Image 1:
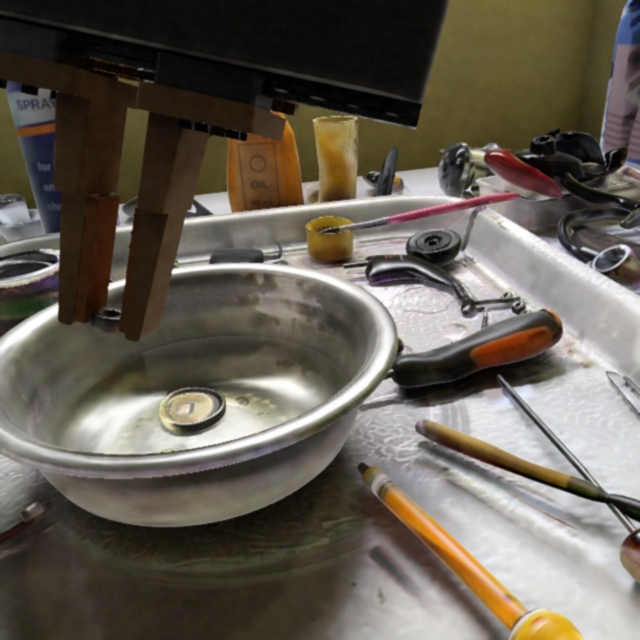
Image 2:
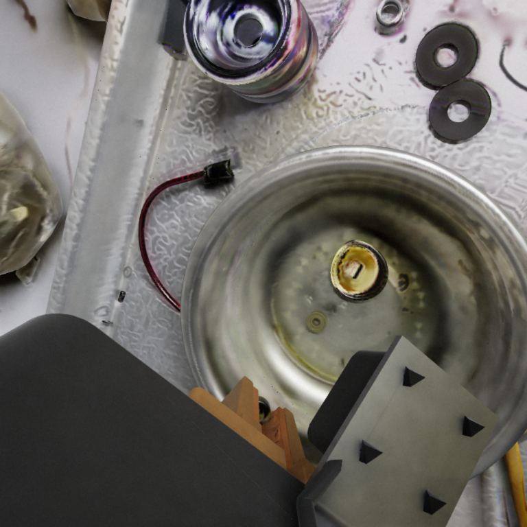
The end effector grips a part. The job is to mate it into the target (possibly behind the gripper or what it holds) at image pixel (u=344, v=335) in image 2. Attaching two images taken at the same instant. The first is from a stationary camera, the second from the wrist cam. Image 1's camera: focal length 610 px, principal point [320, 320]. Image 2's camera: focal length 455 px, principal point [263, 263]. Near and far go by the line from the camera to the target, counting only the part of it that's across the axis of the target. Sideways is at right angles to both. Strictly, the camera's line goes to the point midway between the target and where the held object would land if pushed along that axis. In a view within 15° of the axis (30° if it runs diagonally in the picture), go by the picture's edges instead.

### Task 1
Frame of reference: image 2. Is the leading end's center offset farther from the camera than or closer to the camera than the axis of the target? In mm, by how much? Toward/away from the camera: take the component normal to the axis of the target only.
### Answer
farther, 33.8 mm
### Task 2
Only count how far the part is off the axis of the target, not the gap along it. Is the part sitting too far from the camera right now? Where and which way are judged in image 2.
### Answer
Yes
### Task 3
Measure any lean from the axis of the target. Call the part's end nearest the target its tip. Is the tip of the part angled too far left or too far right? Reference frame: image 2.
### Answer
Too far left
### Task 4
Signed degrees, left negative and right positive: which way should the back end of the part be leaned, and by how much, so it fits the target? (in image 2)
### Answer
-16°
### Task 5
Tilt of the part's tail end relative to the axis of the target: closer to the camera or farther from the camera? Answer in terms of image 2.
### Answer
closer
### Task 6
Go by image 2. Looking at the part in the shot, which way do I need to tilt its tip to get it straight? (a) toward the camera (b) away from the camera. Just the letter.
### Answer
a
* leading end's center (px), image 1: [108, 327]
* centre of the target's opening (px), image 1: [189, 334]
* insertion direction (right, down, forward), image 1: [0.06, 0.90, 0.44]
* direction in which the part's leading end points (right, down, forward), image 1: [-0.20, 0.94, 0.28]
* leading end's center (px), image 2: [256, 407]
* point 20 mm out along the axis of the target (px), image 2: [337, 355]
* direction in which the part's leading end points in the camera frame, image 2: [-0.01, -0.19, 0.98]
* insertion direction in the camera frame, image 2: [0.30, -0.18, 0.94]
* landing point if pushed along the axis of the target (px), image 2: [272, 383]
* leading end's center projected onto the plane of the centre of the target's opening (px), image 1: [124, 391]
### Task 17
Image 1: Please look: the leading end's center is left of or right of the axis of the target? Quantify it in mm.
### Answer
left, 23.3 mm
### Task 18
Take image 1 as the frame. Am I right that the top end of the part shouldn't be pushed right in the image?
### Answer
Yes
